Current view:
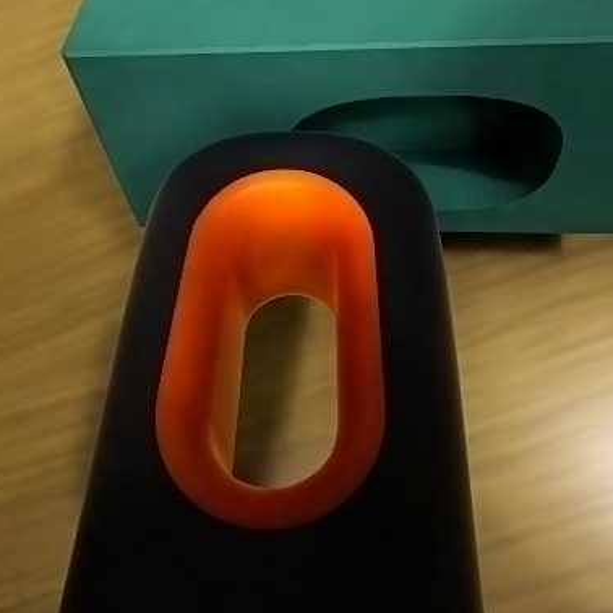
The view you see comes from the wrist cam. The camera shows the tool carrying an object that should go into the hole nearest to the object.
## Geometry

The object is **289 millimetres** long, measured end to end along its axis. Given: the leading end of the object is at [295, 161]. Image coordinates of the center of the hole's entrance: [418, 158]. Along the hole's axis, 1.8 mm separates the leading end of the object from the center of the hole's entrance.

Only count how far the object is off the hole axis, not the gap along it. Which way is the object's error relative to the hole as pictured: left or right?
Left
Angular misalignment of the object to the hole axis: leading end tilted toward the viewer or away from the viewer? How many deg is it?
0°
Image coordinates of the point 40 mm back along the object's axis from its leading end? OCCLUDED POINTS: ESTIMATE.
[278, 478]
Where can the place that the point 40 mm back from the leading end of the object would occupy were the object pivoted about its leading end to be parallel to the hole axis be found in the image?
[279, 478]
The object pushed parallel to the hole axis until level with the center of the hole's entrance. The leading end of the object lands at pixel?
[296, 151]
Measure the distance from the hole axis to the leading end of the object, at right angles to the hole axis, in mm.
18 mm
